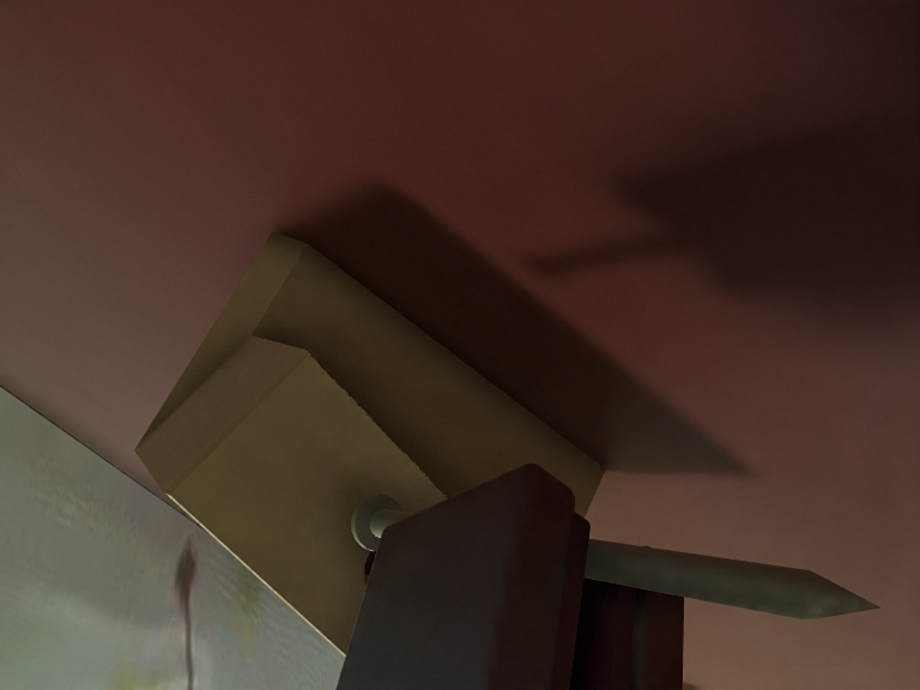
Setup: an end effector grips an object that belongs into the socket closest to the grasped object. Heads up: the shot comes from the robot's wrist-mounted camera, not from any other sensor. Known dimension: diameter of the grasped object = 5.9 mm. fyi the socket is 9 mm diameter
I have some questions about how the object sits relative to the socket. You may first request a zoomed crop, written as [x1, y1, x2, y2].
[240, 400, 530, 690]
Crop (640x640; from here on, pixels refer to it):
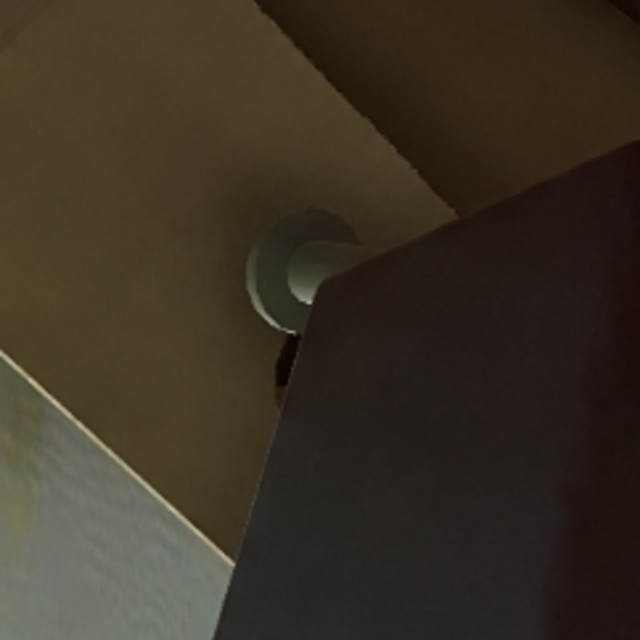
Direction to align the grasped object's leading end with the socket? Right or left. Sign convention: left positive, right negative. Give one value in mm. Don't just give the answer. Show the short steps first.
Leading end at (301, 269), socket at (359, 373)
Gap along the axis ≈ 5.0 mm
Pushed straight in, it lands at (268, 247)
Its miss has a component of 90.9 px left
Scale that way ≈ 18.75 px/mm
Offset = 90.9 / 18.75 = 4.8 mm
Answer: -4.8
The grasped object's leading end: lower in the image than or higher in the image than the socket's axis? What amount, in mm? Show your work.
Leading end at (301, 269), socket at (359, 373)
Gap along the axis ≈ 5.0 mm
Pushed straight in, it lands at (268, 247)
Its miss has a component of 136.6 px up in the image
Scale that way ≈ 19.4 px/mm
Offset = 136.6 / 19.4 = 7.0 mm
Answer: Higher, 7.0 mm
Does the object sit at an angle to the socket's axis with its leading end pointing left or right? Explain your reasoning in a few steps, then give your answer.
Leading end at (301, 269)
10 mm back along its center line: (408, 288)
If it were straight, that would be at (378, 321)
The difference has a component of 32.8 px right
At about 21.2 px/mm, that's 32.8 / 21.2 = 1.5 mm
Its rear end leans asin(1.5 / 10) = 9° that way, so its leading end points left
Answer: Left
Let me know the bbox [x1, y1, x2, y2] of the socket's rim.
[275, 285, 440, 461]
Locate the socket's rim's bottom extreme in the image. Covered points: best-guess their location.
(359, 461)
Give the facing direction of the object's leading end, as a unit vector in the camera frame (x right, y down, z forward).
[-0.54, 0.07, 0.84]
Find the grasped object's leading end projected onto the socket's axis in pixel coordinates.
(396, 400)
